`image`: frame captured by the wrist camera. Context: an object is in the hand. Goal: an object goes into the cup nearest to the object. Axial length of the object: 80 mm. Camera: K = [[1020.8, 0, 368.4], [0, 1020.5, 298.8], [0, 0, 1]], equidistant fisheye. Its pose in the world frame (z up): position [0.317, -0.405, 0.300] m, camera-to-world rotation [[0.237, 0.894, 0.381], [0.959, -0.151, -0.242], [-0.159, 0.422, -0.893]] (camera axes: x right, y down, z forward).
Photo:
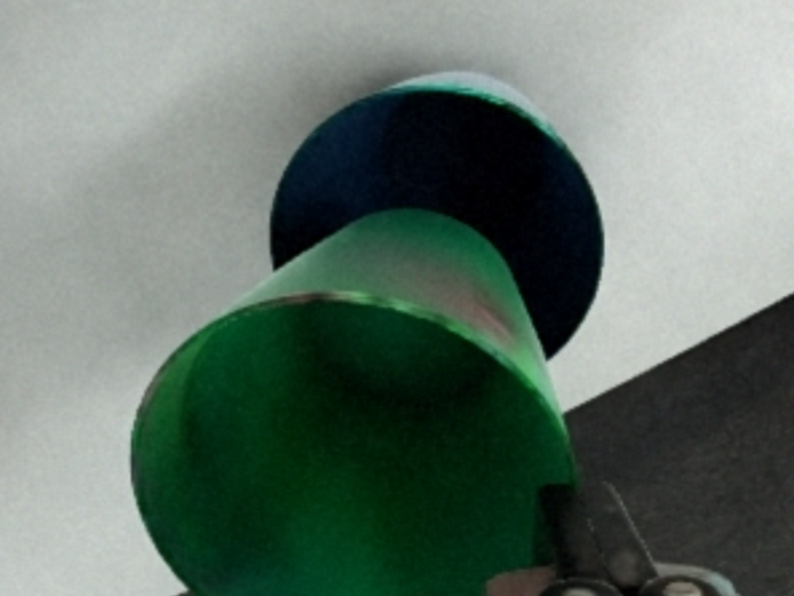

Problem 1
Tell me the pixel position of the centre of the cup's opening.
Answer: (434, 251)
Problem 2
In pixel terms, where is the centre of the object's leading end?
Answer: (411, 310)
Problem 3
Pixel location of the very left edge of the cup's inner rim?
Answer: (276, 208)
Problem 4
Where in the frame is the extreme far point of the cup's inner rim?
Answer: (396, 387)
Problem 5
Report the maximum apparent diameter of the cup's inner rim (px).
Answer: 326
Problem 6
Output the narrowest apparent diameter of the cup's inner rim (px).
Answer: 300
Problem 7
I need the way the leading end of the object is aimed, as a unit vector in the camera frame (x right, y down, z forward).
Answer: [0.16, -0.41, 0.90]
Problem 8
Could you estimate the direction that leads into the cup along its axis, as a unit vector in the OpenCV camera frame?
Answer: [0.16, -0.42, 0.89]
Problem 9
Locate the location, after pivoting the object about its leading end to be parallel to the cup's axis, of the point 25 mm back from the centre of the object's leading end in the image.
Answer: (397, 360)
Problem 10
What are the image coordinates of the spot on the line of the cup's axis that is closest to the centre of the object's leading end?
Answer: (433, 252)
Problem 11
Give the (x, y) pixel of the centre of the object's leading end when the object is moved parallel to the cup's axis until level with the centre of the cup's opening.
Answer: (411, 309)
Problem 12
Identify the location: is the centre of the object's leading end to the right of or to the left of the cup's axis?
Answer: left
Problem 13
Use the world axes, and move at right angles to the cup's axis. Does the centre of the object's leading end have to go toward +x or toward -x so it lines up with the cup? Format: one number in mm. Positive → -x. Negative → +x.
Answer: 13.9
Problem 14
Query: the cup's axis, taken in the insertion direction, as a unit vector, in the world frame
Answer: [0.00, 0.00, -1.00]
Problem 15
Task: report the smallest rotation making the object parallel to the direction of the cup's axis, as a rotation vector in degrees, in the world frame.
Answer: [0, 1, 0]
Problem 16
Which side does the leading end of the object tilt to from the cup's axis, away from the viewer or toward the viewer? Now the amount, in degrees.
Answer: 1 degree away
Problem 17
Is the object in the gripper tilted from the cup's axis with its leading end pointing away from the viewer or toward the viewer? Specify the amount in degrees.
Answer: 1 degree away
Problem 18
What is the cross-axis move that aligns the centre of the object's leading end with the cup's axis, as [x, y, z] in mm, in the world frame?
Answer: [-13.9, 8.6, 0.0]
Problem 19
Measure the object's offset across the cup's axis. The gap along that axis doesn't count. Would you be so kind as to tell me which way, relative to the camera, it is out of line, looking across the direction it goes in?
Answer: Away from the camera
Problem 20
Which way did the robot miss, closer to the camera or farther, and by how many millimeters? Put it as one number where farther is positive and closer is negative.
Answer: +16.3 mm
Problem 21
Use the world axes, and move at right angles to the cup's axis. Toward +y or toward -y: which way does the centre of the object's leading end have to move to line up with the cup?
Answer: +y
